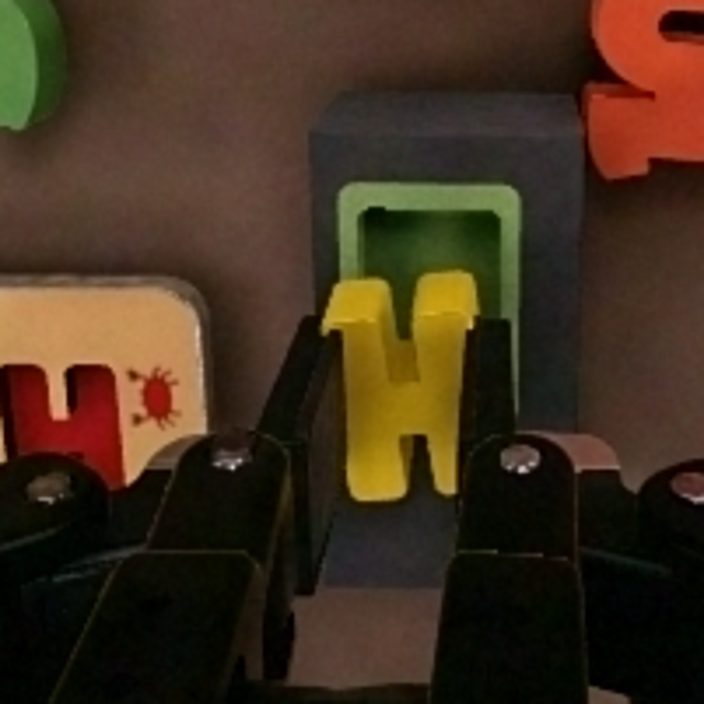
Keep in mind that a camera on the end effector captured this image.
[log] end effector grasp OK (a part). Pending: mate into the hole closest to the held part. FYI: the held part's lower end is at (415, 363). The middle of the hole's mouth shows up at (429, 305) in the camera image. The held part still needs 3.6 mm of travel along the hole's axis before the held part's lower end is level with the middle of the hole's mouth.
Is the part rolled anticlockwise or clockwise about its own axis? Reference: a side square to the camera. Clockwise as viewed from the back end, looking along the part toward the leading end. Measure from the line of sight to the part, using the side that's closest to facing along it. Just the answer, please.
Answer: Anticlockwise

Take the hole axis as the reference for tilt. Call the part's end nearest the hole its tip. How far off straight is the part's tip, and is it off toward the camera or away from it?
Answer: 7°, toward the camera

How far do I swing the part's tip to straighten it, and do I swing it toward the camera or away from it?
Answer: 7°, away from the camera

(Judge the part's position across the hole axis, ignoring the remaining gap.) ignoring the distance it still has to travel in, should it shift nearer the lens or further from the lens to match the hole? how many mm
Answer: nearer the lens, 8.5 mm

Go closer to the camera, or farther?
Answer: Closer.

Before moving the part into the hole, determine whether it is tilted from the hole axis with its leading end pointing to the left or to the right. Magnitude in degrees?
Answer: Left, 1°

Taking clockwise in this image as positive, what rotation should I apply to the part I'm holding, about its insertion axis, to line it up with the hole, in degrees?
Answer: +6°

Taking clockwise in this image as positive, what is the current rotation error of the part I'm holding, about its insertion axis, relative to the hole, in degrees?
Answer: -6°

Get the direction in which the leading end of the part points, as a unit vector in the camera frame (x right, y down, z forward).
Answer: [0.02, -0.35, 0.94]

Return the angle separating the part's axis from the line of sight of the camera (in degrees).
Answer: 34°

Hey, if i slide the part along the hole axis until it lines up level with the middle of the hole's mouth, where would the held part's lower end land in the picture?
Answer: (417, 352)
